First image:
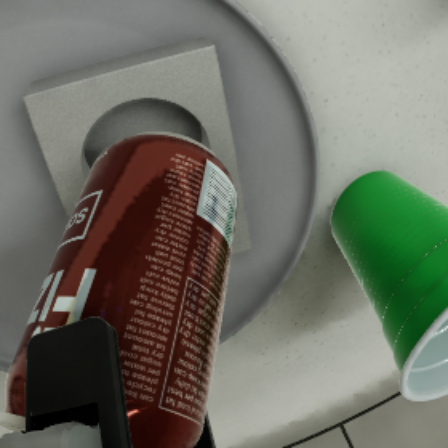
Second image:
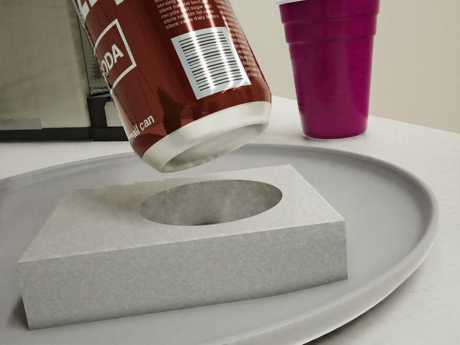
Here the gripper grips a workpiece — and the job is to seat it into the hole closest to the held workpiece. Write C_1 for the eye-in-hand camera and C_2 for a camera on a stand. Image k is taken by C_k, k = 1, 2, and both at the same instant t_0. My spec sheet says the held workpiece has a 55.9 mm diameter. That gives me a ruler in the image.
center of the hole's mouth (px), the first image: x=146, y=161
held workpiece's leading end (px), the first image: x=168, y=173
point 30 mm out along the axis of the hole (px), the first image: x=154, y=195
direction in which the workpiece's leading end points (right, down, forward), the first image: [0.20, -0.66, 0.73]
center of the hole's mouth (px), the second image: x=210, y=199
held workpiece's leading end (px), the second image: x=214, y=149
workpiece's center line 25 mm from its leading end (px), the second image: x=188, y=89
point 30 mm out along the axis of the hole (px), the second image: x=202, y=125
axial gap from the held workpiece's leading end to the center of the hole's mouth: 22 mm
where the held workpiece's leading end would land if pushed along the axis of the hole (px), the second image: x=219, y=204
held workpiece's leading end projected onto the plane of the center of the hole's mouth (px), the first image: x=161, y=150

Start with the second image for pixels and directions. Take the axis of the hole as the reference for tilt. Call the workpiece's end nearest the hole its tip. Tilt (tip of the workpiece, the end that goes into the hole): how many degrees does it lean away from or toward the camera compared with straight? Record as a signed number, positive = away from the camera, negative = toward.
-23°

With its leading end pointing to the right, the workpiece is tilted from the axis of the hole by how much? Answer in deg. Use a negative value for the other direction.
17

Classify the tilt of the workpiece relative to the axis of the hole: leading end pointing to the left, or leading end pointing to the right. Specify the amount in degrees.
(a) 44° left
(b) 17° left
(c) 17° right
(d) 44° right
c

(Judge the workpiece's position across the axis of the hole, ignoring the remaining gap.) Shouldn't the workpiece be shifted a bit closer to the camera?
No

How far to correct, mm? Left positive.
3 mm

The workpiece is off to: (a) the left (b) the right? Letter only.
b
